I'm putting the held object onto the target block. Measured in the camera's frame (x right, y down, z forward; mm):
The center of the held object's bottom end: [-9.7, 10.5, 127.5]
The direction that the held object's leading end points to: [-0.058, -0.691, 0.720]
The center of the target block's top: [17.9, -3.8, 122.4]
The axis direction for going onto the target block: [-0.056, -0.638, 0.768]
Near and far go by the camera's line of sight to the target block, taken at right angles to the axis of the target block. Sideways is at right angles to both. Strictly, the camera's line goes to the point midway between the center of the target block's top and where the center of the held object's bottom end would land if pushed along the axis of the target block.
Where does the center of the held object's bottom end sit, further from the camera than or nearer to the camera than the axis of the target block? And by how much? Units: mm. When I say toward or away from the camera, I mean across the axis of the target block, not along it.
further, 11.1 mm
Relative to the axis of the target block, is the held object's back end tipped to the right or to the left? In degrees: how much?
left, 0.3°
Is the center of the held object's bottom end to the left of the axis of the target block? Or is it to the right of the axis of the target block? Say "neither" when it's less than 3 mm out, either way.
left
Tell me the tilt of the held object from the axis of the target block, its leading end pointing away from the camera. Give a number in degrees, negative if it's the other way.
-4.0
